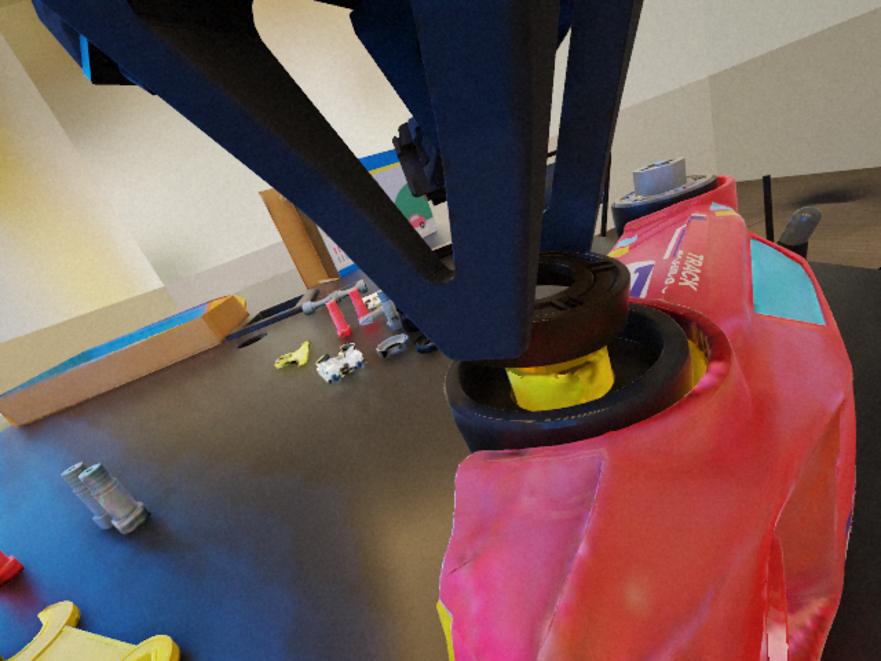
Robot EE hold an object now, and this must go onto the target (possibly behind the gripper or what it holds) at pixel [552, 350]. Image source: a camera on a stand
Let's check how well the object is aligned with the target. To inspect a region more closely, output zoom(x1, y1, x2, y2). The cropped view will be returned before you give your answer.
zoom(430, 140, 710, 420)
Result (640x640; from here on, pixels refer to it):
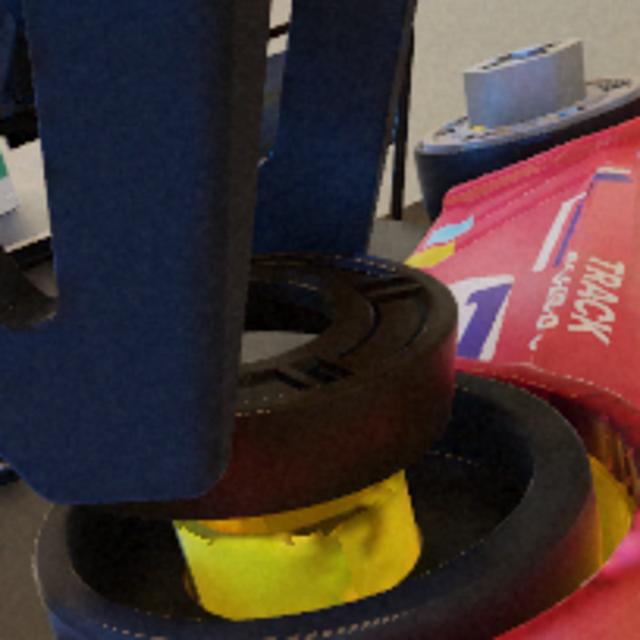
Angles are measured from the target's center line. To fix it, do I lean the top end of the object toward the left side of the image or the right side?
Left side
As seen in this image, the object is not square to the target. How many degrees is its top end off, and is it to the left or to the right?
9 degrees, to the right
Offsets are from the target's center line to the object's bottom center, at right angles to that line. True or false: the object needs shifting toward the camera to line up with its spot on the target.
True
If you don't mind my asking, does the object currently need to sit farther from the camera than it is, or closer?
closer
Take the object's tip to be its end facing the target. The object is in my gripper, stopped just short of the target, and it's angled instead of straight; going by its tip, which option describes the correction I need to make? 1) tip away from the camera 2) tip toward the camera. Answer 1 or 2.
2
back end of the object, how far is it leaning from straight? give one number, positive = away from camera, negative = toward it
-3°
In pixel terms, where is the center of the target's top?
(279, 480)
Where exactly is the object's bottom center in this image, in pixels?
(217, 406)
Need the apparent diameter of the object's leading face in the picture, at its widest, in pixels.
444
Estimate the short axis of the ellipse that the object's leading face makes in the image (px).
191
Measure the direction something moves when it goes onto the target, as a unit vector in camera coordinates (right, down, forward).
[0.34, 0.88, 0.34]
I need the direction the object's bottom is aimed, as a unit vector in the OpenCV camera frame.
[0.19, 0.88, 0.43]
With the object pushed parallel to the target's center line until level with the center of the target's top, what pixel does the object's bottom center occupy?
(236, 470)
